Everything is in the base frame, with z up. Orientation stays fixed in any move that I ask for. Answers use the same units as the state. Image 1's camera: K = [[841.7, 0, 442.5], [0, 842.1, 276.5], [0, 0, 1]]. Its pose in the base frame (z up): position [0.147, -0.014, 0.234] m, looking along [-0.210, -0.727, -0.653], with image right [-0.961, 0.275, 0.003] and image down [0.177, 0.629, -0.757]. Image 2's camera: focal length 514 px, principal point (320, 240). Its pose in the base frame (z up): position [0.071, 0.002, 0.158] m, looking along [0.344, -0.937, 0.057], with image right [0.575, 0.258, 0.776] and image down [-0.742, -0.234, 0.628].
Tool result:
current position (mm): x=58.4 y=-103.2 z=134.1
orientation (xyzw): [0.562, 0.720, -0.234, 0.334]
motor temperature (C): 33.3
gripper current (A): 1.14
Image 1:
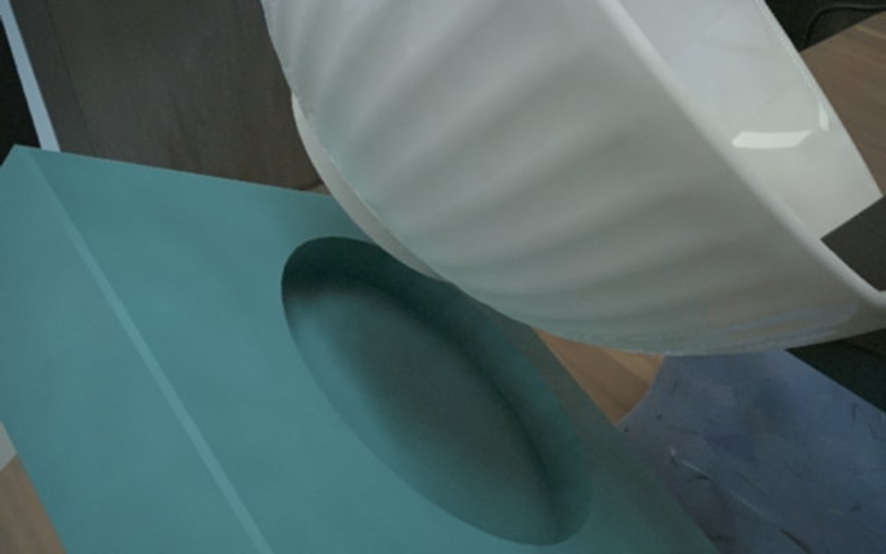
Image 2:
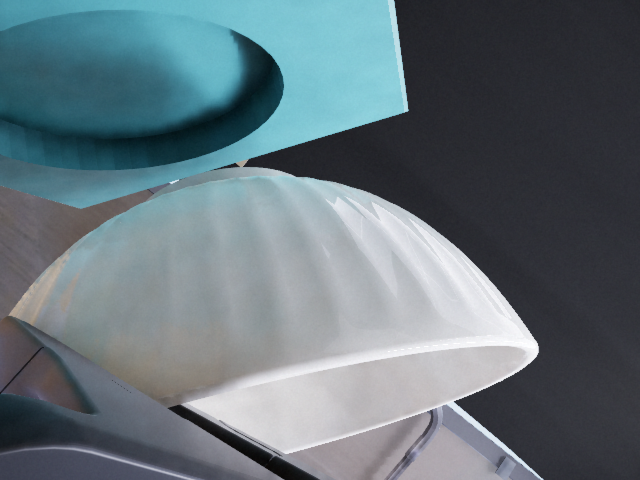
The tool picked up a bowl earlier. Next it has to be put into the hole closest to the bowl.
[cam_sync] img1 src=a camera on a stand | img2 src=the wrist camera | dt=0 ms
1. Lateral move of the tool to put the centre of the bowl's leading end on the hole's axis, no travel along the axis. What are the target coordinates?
x=41.1 y=-75.0 z=119.3

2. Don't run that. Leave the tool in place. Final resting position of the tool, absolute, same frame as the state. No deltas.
x=58.4 y=-103.2 z=134.1
